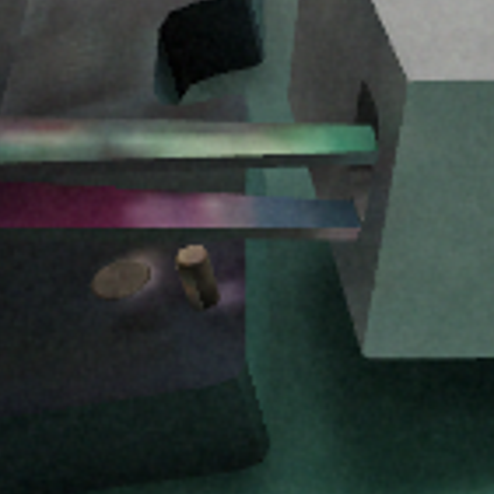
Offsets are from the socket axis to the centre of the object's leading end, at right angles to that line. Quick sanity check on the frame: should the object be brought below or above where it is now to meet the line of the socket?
Above

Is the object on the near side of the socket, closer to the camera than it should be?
Yes

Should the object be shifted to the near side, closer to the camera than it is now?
No

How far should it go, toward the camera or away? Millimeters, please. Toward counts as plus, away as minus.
-6.1 mm
